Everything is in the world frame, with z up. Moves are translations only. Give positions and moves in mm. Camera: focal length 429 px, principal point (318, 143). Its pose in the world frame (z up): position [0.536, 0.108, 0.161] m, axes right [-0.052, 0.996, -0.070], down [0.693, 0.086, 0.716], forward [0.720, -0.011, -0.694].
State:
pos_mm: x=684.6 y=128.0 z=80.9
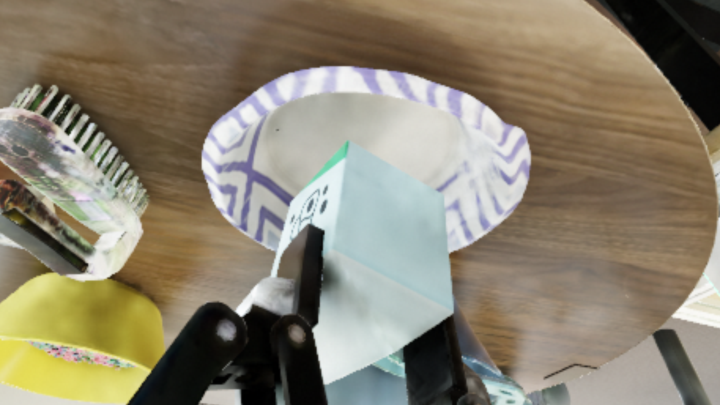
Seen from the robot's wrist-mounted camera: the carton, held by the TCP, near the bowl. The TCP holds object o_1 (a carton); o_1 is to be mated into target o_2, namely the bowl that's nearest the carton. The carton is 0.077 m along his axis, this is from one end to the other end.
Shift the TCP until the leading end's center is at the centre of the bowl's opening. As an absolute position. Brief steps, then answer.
Now at x=684.6 y=128.0 z=80.9
Move by x=6.7 y=-0.5 z=-5.1
x: 684.6 + 6.7 = 691.3
y: 128.0 - 0.5 = 127.5
z: 80.9 - 5.1 = 75.8
Answer: x=691.3 y=127.5 z=75.8
